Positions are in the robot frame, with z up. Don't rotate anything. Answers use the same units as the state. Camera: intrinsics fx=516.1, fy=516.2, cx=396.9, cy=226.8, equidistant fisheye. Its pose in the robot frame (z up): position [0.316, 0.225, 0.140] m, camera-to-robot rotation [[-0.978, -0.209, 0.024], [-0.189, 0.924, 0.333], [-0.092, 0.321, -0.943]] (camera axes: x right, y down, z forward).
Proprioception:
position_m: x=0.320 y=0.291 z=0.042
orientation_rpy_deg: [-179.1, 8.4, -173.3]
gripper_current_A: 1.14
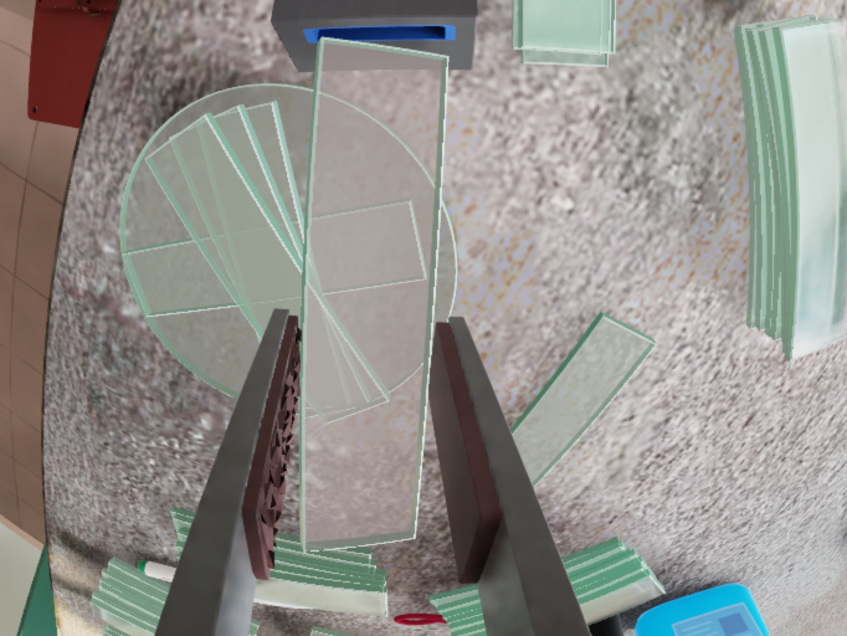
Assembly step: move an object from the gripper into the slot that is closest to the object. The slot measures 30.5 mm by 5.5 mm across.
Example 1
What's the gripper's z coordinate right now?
0.042 m
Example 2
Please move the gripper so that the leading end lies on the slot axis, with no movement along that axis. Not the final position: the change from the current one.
x=0.002 y=0.001 z=-0.001
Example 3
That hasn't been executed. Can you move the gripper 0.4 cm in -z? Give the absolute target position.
x=0.320 y=0.291 z=0.038
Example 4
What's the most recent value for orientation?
[-179.1, 8.4, -173.3]
